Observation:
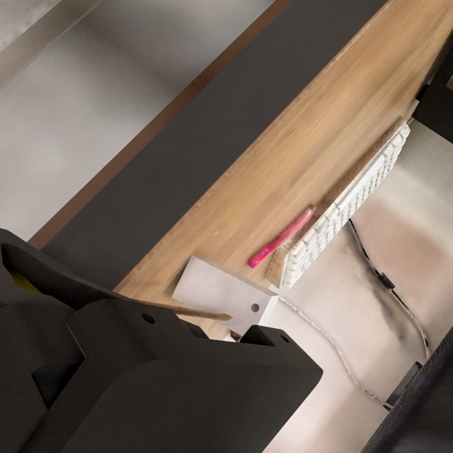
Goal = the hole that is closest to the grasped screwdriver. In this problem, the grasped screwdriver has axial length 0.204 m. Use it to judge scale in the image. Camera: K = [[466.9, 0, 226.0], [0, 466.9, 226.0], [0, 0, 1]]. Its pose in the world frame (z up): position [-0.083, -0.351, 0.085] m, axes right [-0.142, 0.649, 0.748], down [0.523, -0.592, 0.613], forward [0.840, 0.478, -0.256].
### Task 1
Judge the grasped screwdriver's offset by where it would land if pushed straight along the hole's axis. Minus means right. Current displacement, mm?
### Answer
9 mm
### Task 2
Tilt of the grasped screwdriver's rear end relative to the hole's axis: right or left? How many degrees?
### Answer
left, 18°
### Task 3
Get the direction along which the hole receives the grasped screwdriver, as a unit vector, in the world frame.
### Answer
[0.84, 0.54, 0.00]
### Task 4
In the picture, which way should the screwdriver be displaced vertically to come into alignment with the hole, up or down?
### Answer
Up
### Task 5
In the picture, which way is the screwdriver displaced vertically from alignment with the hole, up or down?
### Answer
Down
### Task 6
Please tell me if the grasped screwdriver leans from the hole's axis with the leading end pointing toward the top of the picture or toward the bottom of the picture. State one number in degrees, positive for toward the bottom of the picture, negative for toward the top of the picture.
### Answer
8
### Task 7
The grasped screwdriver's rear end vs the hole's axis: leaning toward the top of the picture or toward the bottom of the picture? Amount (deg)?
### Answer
up, 8°
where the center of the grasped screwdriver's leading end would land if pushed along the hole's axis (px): (240, 315)
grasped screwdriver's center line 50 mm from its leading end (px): (181, 310)
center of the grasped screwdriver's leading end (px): (232, 318)
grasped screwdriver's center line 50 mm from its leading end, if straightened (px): (210, 325)
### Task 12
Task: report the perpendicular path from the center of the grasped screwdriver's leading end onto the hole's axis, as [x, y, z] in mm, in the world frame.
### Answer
[-5.3, 8.4, 3.9]
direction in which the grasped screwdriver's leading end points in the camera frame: [0.52, 0.24, 0.82]
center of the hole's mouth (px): (255, 307)
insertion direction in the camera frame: [0.23, 0.13, 0.97]
